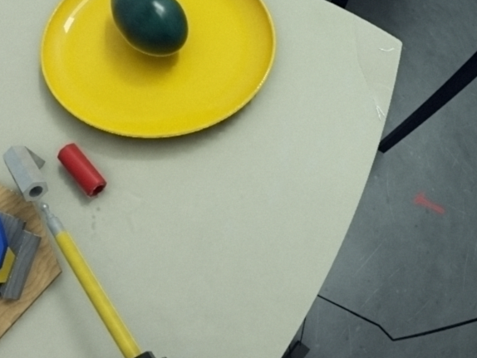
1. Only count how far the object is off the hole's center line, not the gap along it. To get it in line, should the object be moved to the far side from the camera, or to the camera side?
To the camera side, 2.1 mm.
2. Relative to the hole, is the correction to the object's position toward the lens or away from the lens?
Toward the lens
